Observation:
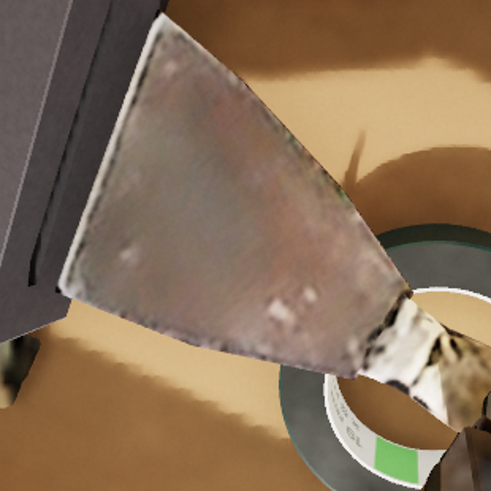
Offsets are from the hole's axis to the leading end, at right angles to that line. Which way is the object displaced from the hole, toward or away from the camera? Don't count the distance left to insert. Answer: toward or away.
away
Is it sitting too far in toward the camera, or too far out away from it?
Too far out away from it
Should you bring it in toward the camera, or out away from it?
In toward the camera
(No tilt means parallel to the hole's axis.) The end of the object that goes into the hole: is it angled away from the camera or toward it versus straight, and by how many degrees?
Toward the camera, 5°
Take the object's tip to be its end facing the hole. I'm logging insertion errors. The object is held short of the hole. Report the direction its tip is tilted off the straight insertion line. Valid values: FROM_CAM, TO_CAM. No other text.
TO_CAM
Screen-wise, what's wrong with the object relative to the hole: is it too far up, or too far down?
It's too far up on the screen.
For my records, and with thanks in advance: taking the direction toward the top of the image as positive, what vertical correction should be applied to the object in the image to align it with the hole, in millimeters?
-0.7 mm
